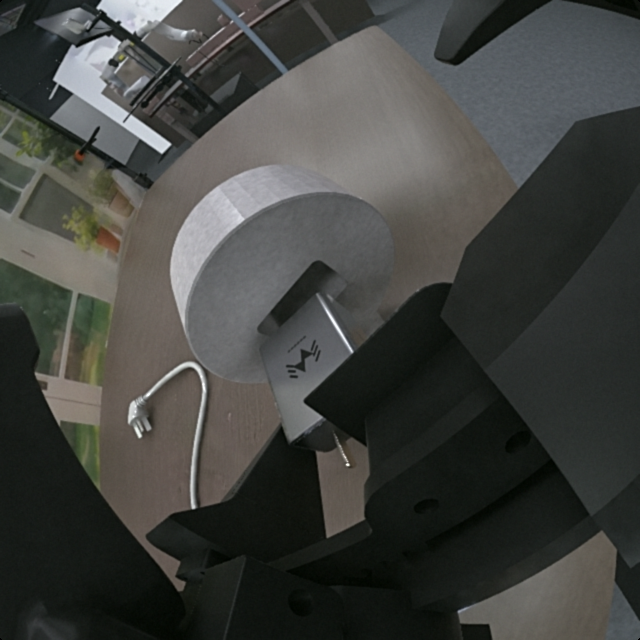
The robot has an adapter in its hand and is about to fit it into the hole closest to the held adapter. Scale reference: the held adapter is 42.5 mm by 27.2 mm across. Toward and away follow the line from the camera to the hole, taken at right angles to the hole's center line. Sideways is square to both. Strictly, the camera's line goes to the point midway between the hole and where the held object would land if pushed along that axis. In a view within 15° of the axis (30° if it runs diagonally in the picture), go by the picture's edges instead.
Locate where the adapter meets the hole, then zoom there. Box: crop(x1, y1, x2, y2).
crop(160, 200, 500, 540)
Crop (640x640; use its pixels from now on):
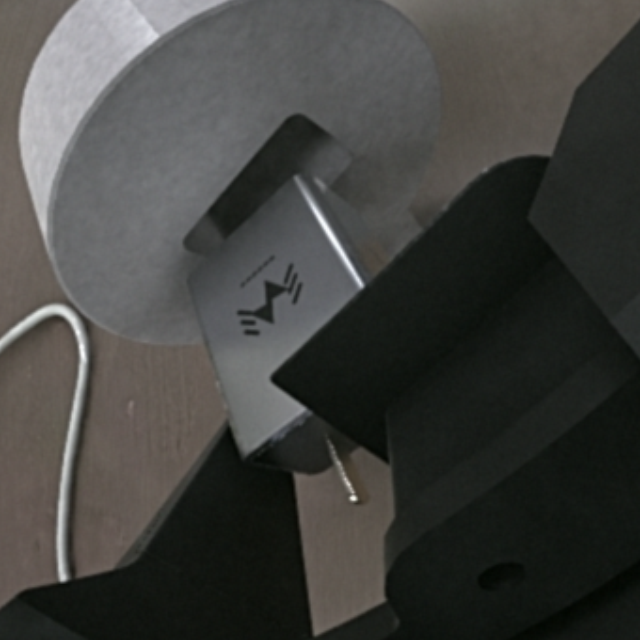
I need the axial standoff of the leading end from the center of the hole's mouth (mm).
8.3 mm
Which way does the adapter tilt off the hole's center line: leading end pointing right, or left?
Right
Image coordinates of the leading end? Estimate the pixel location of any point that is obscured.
(274, 248)
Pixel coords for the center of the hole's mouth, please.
(270, 198)
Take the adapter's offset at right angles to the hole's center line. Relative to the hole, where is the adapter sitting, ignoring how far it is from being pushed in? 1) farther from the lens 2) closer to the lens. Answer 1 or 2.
1
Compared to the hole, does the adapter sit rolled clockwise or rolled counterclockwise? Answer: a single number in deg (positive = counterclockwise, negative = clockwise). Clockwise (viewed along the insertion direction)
-3
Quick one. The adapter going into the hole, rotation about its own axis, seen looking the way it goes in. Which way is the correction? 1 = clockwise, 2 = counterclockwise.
2
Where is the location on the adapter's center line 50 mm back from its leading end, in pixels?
(351, 411)
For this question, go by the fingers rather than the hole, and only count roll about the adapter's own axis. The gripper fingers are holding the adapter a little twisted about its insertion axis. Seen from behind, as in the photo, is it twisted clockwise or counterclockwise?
Clockwise
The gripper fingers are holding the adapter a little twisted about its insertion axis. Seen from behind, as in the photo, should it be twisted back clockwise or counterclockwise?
Counterclockwise
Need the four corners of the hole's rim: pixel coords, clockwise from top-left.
(295, 108), (358, 155), (250, 272), (176, 246)
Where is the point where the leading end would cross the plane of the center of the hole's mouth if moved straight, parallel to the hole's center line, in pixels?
(259, 227)
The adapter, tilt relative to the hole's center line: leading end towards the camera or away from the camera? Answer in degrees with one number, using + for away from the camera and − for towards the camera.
9
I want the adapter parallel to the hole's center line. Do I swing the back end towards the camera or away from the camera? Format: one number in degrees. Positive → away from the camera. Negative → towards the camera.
9
